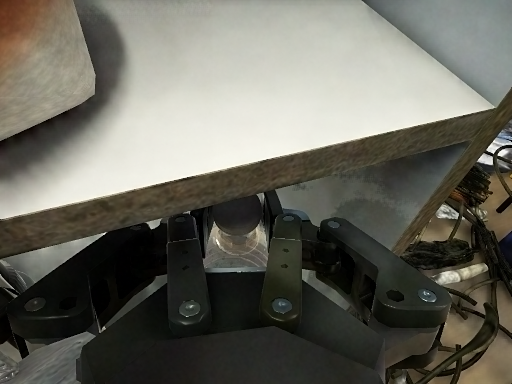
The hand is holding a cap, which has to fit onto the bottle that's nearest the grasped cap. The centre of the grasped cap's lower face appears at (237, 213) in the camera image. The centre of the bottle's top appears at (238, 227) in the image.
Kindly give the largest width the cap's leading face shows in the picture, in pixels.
48 px
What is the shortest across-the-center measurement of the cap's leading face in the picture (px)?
44 px
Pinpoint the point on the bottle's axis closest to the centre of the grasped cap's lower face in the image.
(239, 217)
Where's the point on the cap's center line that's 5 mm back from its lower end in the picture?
(237, 210)
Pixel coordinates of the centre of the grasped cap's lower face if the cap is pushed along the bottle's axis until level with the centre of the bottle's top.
(236, 223)
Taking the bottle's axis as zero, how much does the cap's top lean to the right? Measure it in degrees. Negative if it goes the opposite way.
-2.9
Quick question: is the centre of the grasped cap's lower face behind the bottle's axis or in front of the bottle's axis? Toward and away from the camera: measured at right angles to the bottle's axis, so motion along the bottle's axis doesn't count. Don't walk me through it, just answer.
behind
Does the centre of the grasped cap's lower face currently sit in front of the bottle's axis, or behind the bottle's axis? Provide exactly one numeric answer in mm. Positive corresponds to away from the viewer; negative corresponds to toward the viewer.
2.6
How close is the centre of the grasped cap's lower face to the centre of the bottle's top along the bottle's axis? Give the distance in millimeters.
9.6 mm
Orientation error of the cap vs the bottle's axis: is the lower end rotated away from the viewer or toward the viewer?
away
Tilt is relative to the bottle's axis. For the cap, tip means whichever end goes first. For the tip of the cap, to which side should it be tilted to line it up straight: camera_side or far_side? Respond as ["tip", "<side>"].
["tip", "camera_side"]
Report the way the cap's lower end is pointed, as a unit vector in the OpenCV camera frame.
[-0.03, 0.43, 0.90]
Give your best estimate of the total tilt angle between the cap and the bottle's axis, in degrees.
14.3°
